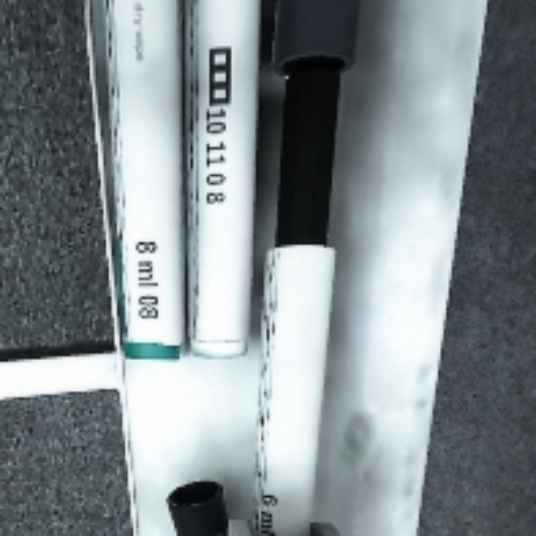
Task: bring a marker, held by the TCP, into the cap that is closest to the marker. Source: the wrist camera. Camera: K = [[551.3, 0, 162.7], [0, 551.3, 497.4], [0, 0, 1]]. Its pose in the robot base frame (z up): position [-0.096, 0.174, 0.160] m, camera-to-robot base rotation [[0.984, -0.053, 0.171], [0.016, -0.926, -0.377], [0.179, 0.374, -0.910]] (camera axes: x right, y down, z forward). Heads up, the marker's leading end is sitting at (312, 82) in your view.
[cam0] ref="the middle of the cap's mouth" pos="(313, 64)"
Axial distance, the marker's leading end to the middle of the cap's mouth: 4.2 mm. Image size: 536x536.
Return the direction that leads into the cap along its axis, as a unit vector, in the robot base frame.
[0.00, 1.00, 0.00]
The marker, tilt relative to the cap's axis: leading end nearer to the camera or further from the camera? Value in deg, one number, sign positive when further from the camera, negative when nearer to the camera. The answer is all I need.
+8
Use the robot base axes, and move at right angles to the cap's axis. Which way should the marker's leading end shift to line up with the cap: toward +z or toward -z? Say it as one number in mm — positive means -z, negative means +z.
+2.5
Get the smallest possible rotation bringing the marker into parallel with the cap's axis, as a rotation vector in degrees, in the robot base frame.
[8, 0, 2]
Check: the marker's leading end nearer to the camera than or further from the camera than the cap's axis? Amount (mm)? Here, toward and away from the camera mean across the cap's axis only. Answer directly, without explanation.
2.5 mm nearer
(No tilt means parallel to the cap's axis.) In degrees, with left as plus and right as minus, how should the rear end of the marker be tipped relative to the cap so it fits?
+2°
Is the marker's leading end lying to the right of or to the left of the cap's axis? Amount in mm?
0.3 mm right
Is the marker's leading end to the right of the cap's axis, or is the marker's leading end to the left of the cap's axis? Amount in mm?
0.3 mm right
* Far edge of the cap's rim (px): (312, 75)
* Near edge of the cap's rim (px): (314, 53)
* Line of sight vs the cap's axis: 74°
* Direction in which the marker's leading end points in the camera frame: [0.02, -0.97, -0.24]
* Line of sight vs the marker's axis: 67°
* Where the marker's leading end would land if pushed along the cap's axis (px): (315, 61)
